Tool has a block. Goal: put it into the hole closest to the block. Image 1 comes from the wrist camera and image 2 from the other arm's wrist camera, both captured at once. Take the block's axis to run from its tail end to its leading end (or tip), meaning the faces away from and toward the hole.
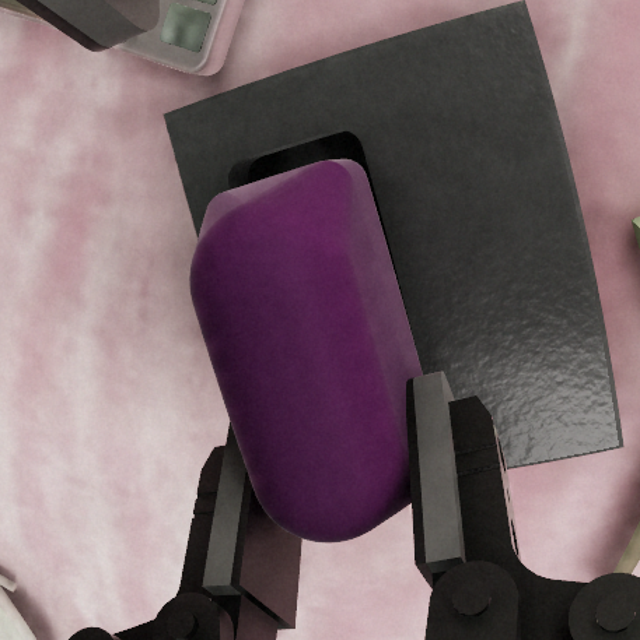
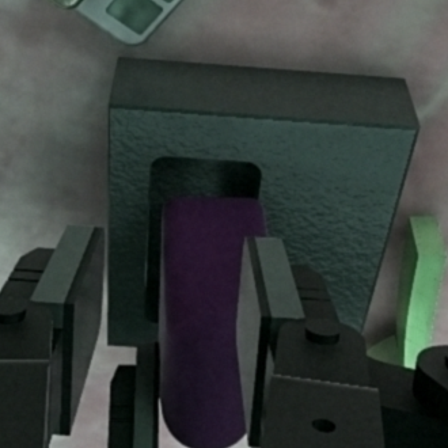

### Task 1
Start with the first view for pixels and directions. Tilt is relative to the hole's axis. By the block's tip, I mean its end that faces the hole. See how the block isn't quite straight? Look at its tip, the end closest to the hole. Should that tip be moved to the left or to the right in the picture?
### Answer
Right
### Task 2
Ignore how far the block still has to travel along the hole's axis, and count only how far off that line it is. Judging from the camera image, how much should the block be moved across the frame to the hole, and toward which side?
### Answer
4 mm toward the left
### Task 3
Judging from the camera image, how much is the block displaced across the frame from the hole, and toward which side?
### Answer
4 mm toward the right
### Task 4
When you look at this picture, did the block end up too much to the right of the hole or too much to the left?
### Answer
right
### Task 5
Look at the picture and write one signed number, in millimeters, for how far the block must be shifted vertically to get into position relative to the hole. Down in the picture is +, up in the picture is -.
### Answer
-4 mm
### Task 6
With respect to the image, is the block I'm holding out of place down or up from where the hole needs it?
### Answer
down
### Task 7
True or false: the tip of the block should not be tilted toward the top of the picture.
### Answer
False
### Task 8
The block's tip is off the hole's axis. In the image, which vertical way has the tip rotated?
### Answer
Down
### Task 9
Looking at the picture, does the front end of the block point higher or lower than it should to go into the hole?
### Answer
lower
